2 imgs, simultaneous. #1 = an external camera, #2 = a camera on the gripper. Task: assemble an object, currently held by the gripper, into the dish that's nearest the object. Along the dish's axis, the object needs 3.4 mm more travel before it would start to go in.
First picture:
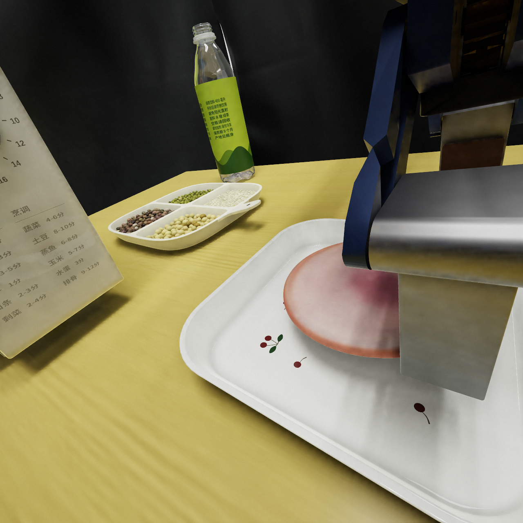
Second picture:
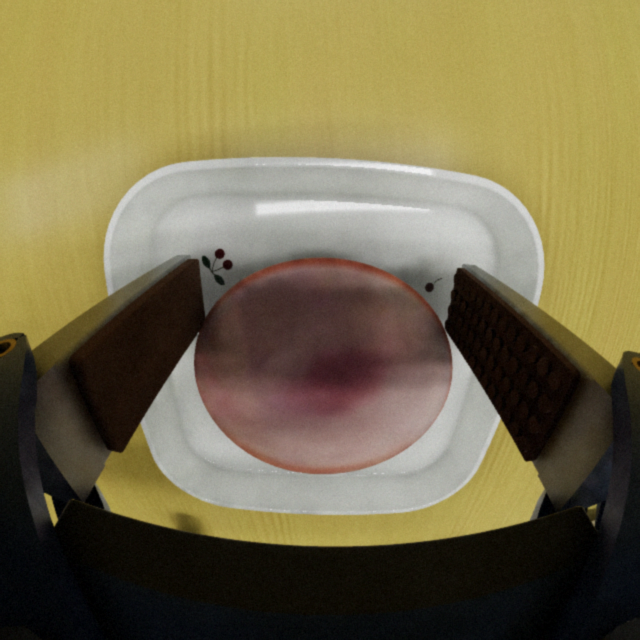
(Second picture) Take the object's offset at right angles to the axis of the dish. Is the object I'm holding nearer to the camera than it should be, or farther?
It's nearer than it should be.
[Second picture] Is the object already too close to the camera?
Yes
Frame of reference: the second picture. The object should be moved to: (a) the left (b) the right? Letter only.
a
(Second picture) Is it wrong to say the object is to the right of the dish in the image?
No
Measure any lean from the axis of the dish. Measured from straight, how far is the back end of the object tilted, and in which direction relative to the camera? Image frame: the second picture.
3°, away from the camera
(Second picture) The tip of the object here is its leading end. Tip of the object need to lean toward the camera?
No
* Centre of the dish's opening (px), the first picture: (358, 288)
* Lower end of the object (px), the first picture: (370, 286)
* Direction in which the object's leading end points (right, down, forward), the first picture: [0.24, 0.84, 0.49]
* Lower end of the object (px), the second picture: (322, 385)
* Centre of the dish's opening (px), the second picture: (321, 394)
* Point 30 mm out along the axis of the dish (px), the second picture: (320, 457)
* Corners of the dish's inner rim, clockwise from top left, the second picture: (102, 181), (551, 201), (455, 504), (172, 496)
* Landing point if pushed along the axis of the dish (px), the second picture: (322, 380)
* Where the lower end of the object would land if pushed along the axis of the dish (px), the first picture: (370, 291)
